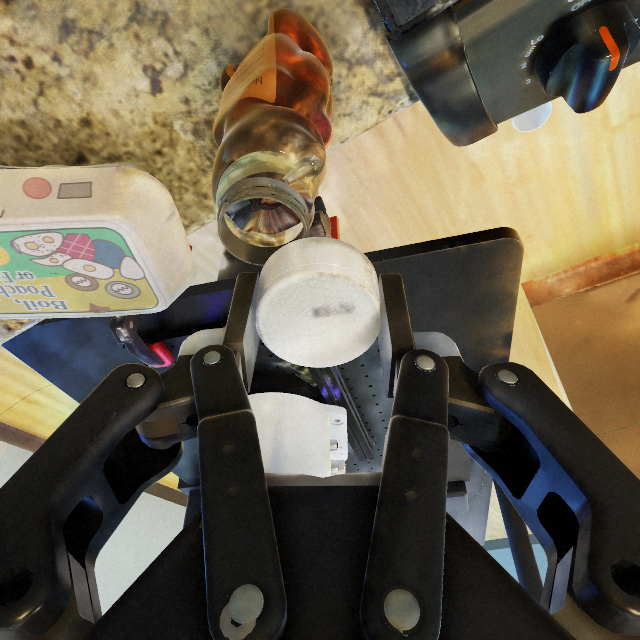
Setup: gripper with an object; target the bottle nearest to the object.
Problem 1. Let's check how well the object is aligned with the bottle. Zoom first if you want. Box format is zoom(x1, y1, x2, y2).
zoom(180, 120, 470, 410)
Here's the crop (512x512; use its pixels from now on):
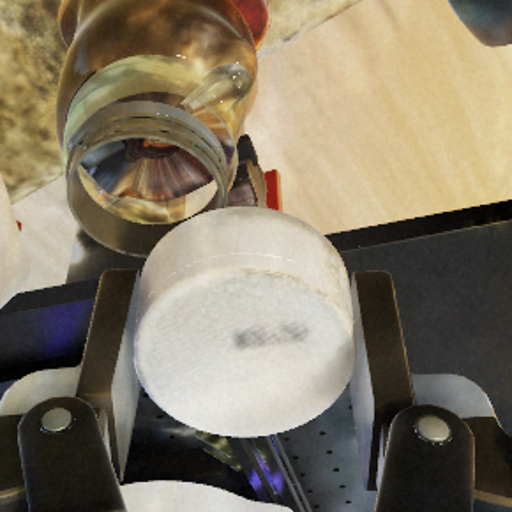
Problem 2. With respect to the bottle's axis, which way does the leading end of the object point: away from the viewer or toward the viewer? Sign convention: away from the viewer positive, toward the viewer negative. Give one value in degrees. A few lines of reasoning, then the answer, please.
If it were straight, the object would be seen about 46° from end-on
It's seen about 36° from end-on
Its back end leans 46 - 36 = 10° toward the viewer, so its leading end points away from the viewer
Answer: 10
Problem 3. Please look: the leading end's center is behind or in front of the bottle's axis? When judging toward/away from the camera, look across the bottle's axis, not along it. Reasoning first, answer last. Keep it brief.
Leading end at (244, 298), bottle at (145, 200)
Gap along the axis ≈ 24.7 mm
Pushed straight on, it lands at (243, 214)
Its miss has a component of 7.3 px away from the viewer
Scale that way ≈ 3.65 px/mm
Offset = 7.3 / 3.65 = 2.0 mm
Answer: Behind
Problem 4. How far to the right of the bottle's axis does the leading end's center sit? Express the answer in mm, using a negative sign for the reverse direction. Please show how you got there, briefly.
Leading end at (244, 298), bottle at (145, 200)
Gap along the axis ≈ 24.7 mm
Pushed straight on, it lands at (243, 214)
Its miss has a component of 98.4 px to the right
Scale that way ≈ 4.71 px/mm
Offset = 98.4 / 4.71 = 20.9 mm
Answer: 20.9
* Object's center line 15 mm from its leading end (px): (244, 347)
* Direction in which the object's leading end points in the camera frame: [-0.01, -0.64, 0.77]
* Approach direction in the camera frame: [-0.01, -0.77, 0.64]
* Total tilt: 10°
